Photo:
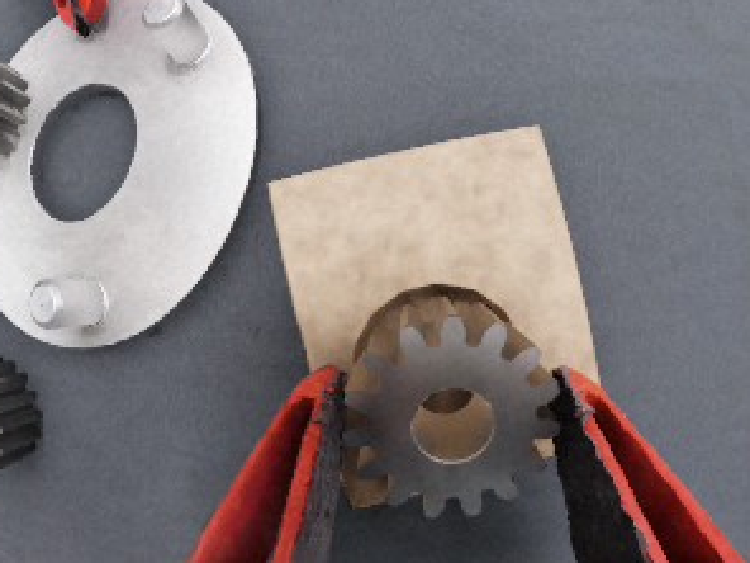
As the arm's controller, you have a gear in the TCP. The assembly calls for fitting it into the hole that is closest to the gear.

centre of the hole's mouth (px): (440, 372)
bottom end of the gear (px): (444, 384)
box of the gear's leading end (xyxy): [355, 296, 530, 462]
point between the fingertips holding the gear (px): (446, 394)
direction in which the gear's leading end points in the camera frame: [0.01, -0.06, 1.00]
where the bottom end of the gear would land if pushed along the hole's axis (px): (441, 381)

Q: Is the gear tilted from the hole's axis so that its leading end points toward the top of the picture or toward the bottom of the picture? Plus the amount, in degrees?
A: up, 6 degrees

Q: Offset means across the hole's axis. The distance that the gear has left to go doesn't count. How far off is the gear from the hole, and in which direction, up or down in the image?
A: 2.2 mm down

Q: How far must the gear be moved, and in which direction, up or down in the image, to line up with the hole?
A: 2.2 mm up

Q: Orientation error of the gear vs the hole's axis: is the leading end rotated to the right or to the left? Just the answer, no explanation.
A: right
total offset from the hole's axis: 2.3 mm
